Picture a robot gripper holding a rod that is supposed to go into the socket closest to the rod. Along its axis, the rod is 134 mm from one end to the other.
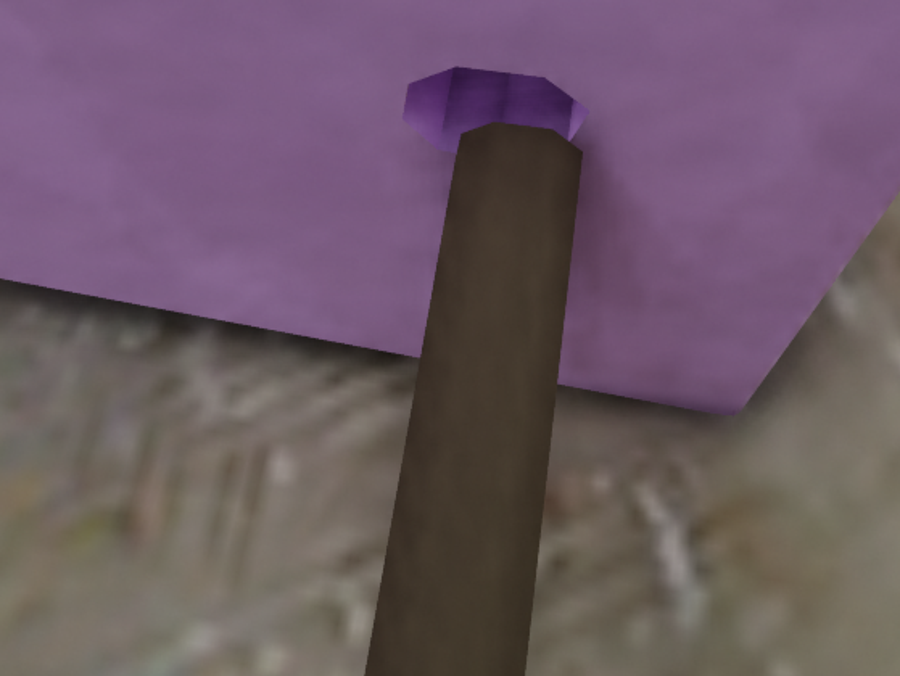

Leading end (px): [518, 155]
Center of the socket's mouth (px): [493, 116]
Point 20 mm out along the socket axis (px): [462, 306]
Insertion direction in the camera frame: [0.14, -0.79, 0.60]
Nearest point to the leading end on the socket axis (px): [490, 140]
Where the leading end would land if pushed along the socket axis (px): [521, 131]
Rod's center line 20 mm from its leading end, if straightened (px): [489, 350]

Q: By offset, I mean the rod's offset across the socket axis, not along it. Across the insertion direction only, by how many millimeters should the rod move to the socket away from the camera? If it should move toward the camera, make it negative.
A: -2 mm

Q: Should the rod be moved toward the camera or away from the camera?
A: toward the camera

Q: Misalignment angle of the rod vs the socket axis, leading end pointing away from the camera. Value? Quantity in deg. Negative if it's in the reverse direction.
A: 5

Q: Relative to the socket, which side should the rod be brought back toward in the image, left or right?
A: Left

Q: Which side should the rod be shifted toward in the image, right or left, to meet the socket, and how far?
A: Left, 3 mm
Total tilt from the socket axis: 5°
